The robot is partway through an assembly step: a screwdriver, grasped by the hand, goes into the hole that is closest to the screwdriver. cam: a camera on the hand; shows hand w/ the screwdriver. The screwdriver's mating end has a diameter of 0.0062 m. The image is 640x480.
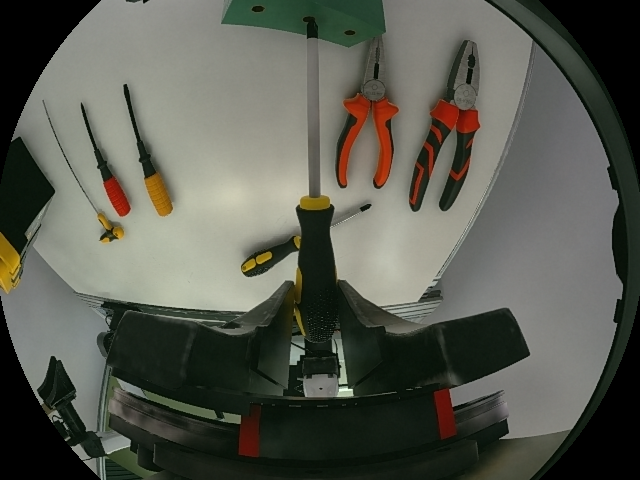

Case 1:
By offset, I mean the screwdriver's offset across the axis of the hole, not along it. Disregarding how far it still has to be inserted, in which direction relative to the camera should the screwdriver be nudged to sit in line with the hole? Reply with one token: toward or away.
away
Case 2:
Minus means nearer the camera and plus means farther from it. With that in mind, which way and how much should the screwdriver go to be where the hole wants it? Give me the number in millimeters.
+4.0 mm
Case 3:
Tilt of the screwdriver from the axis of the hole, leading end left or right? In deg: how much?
0 degrees
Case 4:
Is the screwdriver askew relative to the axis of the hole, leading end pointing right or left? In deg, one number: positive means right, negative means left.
0
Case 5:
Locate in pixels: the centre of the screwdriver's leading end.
[312, 19]
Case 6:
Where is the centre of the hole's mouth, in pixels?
[308, 19]
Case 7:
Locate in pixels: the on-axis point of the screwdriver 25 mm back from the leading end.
[312, 56]
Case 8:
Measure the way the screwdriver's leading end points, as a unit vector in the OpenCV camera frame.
[-0.01, -0.92, -0.39]
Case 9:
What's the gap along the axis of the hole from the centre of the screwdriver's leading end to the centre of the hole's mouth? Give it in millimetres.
3.0 mm
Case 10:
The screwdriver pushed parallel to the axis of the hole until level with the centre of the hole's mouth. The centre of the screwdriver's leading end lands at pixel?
[312, 15]
